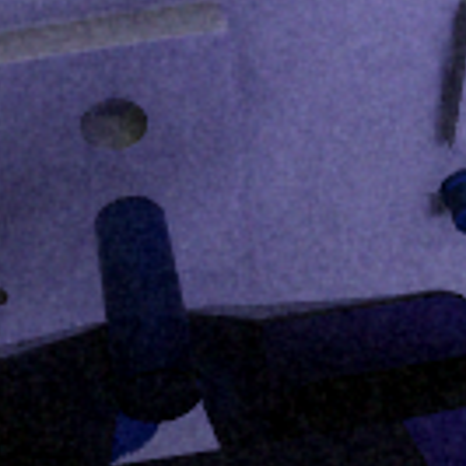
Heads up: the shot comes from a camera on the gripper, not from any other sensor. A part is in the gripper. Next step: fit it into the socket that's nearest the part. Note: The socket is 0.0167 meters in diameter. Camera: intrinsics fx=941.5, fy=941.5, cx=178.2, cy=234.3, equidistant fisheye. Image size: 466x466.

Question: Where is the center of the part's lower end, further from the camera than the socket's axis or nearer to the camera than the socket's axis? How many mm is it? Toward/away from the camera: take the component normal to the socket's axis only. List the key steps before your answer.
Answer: Leading end at [130, 222], socket at [113, 125]
Gap along the axis ≈ 36.3 mm
Pushed straight in, it lands at [115, 118]
Its miss has a component of 6.9 px nearer to the camera
Scale that way ≈ 3.06 px/mm
Offset = 6.9 / 3.06 = 2.3 mm
=> nearer, 2.3 mm

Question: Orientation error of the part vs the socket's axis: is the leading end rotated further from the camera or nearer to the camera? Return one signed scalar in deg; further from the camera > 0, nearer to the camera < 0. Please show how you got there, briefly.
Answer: If it were straight, the part would be seen about 46° from end-on
It's seen about 41° from end-on
Its tail end leans 46 - 41 = 5° nearer to the camera, so its leading end points further from the camera
=> 5

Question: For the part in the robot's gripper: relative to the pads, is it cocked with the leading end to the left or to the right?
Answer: left

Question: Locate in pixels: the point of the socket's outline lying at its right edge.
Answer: [147, 121]

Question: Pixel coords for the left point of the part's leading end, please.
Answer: [94, 228]

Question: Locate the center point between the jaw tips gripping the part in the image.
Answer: [157, 332]

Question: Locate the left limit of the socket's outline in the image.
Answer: [80, 130]

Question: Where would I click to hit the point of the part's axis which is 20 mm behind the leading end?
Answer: [140, 286]

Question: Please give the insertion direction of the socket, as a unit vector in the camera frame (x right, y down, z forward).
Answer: [-0.13, -0.72, 0.68]

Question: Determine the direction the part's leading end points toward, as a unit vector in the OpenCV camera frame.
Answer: [-0.14, -0.66, 0.73]

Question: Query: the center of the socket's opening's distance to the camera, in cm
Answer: 23.6 cm

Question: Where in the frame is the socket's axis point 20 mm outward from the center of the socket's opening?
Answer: [120, 180]
